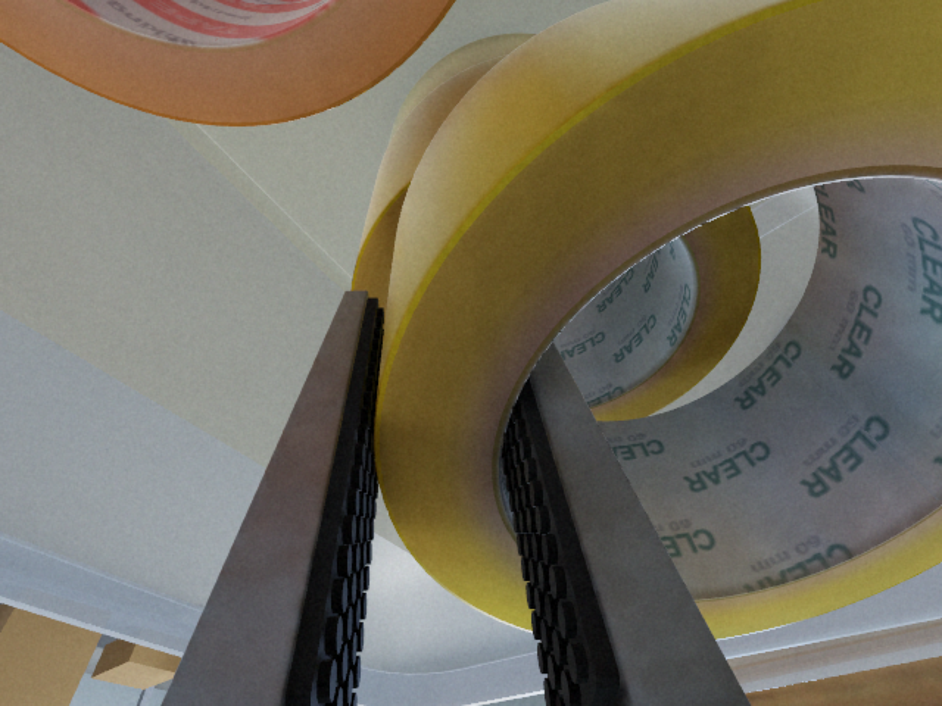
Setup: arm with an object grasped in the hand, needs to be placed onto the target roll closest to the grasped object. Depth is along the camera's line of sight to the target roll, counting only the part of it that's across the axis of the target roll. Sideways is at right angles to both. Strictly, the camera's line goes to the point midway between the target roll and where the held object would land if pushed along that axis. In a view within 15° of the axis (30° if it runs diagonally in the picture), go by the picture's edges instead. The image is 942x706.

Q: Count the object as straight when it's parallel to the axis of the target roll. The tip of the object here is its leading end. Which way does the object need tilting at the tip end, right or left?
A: Right
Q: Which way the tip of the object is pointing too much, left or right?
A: It points too much to the left.
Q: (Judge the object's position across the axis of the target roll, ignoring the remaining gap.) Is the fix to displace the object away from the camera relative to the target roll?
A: Yes
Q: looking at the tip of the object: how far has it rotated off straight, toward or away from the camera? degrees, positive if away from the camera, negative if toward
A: +7.0°
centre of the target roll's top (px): [551, 324]
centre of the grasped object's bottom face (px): [634, 280]
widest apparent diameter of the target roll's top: 418 px
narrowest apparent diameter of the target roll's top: 320 px
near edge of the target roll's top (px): [475, 137]
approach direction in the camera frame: [-0.03, -0.68, 0.73]
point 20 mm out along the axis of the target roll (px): [562, 371]
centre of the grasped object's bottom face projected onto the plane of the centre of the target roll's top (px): [623, 257]
